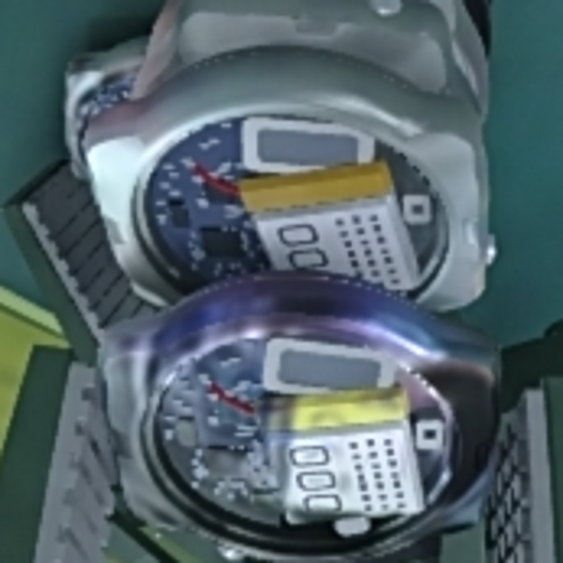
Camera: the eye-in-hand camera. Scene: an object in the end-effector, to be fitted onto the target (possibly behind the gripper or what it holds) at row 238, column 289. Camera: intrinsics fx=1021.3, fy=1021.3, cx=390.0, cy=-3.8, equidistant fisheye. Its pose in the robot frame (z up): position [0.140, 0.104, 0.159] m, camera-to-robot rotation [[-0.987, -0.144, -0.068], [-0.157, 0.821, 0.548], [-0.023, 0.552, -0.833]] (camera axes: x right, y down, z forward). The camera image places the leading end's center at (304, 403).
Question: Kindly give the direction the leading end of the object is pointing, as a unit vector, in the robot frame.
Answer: [0.00, 0.24, -0.97]
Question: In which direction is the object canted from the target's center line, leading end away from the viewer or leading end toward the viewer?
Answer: away
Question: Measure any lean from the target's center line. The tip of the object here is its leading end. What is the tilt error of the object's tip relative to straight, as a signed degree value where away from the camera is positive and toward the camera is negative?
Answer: +14°
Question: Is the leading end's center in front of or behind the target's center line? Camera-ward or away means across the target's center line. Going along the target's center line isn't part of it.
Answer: behind
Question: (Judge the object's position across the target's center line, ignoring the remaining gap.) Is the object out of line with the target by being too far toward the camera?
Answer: No
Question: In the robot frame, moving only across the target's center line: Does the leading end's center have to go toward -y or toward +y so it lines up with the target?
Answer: -y
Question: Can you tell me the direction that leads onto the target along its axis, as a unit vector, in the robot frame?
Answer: [0.00, 0.00, -1.00]
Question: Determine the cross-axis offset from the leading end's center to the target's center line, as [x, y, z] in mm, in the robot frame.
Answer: [4.5, -19.2, 0.0]
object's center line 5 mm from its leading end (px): (301, 431)
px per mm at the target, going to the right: 8.5
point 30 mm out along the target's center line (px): (261, 457)
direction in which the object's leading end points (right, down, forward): [-0.02, -0.34, 0.94]
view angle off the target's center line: 48°
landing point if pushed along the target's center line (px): (310, 339)
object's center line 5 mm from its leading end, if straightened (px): (300, 436)
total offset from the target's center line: 19.7 mm
